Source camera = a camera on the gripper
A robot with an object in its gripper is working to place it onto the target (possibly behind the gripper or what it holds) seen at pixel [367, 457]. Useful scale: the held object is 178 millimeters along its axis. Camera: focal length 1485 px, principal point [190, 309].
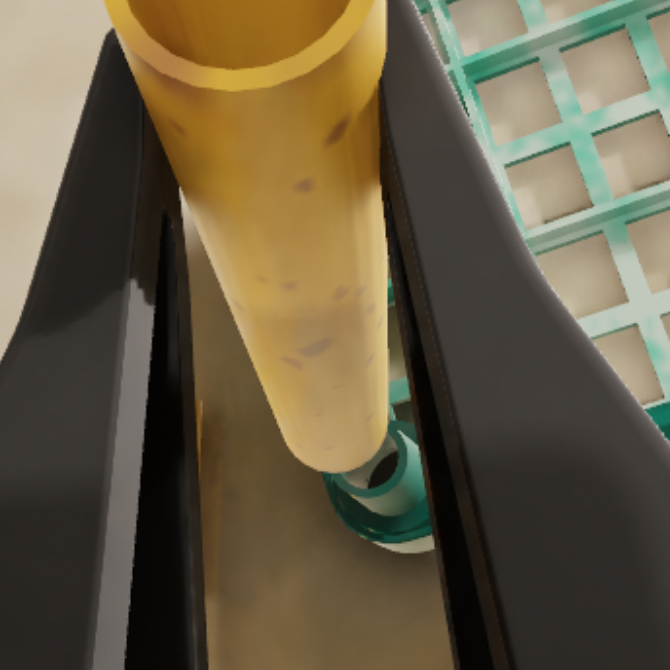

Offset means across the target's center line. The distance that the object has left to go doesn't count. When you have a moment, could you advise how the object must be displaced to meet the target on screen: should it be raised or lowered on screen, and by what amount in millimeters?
Lowered, 4.6 mm
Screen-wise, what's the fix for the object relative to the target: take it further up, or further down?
Take it further down on the screen.
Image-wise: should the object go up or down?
Down
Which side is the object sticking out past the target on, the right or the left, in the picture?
left
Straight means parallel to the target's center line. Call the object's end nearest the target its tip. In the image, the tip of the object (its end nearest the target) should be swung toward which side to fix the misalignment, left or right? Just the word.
right
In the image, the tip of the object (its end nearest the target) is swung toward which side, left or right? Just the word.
left
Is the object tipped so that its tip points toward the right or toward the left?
Its tip points toward the left.
